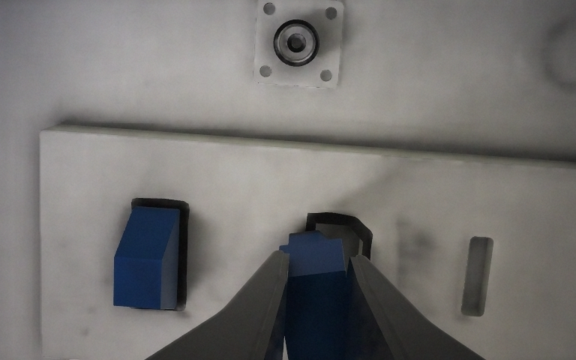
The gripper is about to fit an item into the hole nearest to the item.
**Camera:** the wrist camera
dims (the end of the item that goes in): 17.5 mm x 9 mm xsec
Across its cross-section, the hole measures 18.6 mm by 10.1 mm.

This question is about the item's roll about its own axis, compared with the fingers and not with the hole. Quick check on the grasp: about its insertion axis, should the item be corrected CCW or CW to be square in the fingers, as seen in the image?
CW
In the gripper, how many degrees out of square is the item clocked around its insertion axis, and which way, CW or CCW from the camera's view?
11° CCW
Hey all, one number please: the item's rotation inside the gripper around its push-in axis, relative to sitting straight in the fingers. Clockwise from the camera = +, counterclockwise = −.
-11°
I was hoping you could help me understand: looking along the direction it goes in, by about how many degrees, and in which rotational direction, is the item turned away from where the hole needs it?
12° counterclockwise
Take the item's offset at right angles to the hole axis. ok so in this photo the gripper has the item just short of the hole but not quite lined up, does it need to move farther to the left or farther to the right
farther to the right
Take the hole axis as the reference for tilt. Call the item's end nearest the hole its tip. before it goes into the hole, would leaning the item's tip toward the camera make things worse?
yes
